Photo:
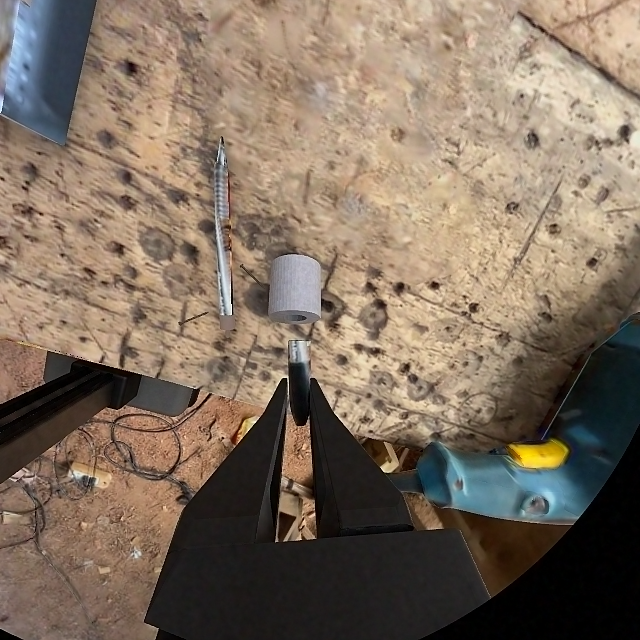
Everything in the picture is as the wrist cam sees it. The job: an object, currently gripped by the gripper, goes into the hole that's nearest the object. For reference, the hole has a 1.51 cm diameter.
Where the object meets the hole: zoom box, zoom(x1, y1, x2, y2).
zoom(210, 300, 360, 450)
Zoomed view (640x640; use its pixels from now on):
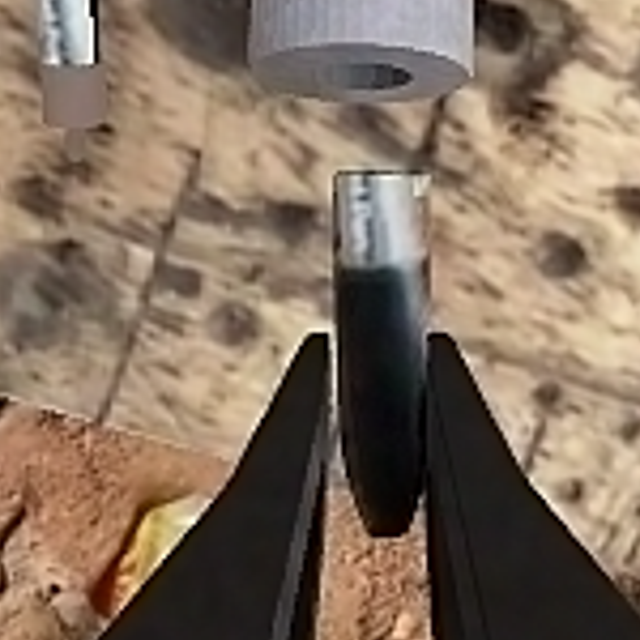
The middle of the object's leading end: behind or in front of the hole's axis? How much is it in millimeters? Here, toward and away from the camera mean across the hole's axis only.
Unclear from this view: somewhere between 11 mm in front and 1 mm in front. A closer look or another angle would help.
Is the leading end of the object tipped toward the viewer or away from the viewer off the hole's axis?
Toward
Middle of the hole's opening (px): (361,76)
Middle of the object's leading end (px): (382,171)
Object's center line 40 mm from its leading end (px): (381,467)
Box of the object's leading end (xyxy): [334, 170, 430, 173]
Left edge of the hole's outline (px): (309,75)
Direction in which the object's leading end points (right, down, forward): [0.00, -1.00, 0.07]
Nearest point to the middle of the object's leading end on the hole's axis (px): (358,175)
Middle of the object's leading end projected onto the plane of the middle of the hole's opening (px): (384,71)
